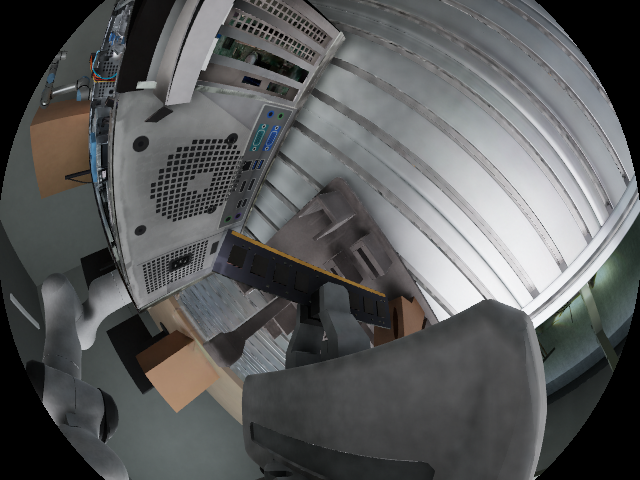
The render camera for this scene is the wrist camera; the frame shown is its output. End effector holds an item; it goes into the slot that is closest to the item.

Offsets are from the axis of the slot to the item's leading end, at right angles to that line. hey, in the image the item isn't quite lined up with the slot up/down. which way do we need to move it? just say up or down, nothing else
down

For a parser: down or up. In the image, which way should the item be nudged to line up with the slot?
down

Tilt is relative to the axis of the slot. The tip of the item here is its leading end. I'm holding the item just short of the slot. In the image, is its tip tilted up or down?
Up

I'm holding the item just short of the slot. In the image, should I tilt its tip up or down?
Down
